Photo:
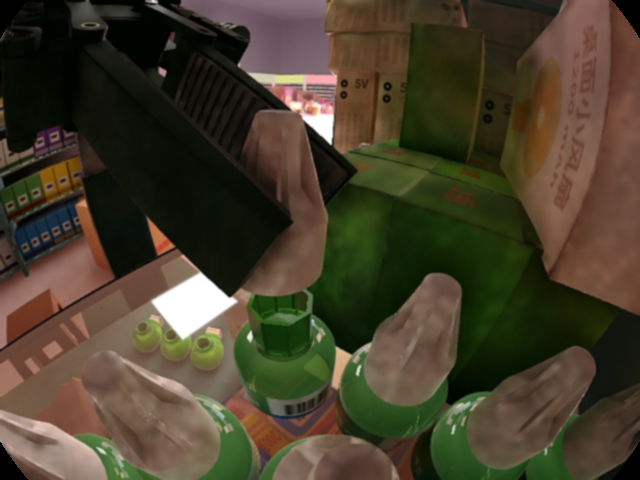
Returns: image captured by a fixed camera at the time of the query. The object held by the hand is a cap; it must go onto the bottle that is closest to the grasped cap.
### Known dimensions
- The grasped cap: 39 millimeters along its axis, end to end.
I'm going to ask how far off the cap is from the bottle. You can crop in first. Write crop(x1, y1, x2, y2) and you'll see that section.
crop(140, 70, 500, 430)
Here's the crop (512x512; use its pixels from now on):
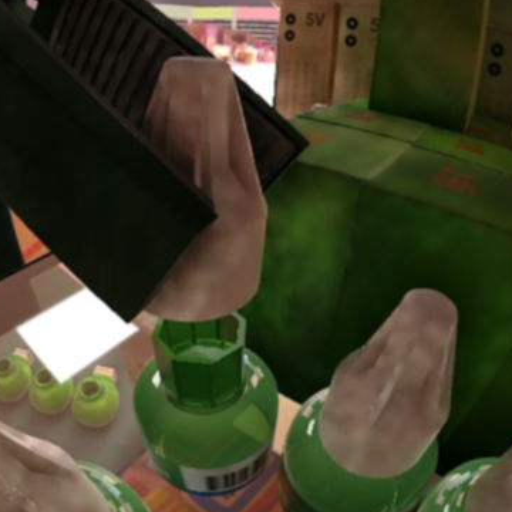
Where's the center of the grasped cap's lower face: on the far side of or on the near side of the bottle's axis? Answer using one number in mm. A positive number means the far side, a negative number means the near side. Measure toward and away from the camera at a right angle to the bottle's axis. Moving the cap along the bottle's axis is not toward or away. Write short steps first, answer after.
Bottom at (189, 273), bottle at (198, 328)
Gap along the axis ≈ 16.5 mm
Pushed straight on, it lands at (194, 333)
Its miss has a component of 5.2 px to the near side
Scale that way ≈ 3.16 px/mm
Offset = 5.2 / 3.16 = 1.6 mm
Answer: -1.6
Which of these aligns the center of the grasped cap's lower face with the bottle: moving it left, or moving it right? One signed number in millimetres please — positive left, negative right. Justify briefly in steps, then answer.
Bottom at (189, 273), bottle at (198, 328)
Gap along the axis ≈ 16.5 mm
Pushed straight on, it lands at (194, 333)
Its miss has a component of 4.9 px left
Scale that way ≈ 4.51 px/mm
Offset = 4.9 / 4.51 = 1.1 mm
Answer: -1.1
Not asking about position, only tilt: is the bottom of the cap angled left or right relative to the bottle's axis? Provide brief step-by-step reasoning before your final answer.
Bottom at (189, 273)
30 mm back along its center line: (193, 116)
If it were straight, that would be at (182, 115)
The difference has a component of 11.4 px right
At about 6.42 px/mm, that's 11.4 / 6.42 = 1.8 mm
Its back end leans asin(1.8 / 30) = 3° that way, so its bottom points left
Answer: Left
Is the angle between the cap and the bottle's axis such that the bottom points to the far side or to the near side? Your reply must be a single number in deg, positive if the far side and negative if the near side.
+2
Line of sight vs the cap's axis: 53°
